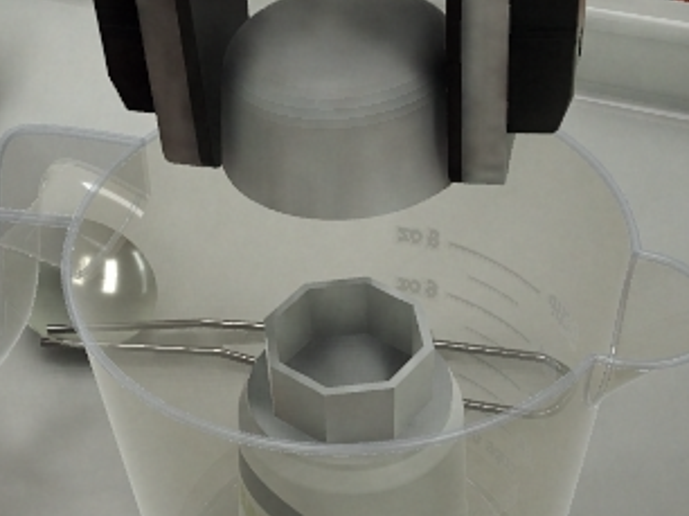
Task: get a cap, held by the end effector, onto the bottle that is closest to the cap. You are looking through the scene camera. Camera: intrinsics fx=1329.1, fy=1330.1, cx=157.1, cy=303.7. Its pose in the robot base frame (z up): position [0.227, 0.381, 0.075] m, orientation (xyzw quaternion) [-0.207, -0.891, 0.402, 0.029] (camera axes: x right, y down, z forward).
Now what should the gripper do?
Move the cap 7.5 mm to the far side. Then guide it straight on.
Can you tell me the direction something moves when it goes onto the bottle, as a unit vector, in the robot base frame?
[0.00, 0.00, -1.00]
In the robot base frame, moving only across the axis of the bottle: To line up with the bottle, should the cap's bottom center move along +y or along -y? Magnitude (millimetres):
-y, 6.9 mm
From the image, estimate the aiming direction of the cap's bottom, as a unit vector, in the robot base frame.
[-0.02, 0.04, -1.00]
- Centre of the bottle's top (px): x=347, y=333
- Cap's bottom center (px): x=346, y=141
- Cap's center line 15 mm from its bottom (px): x=339, y=38
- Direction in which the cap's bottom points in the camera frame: [0.15, 0.75, 0.65]
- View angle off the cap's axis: 55 degrees
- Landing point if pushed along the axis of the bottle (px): x=352, y=368
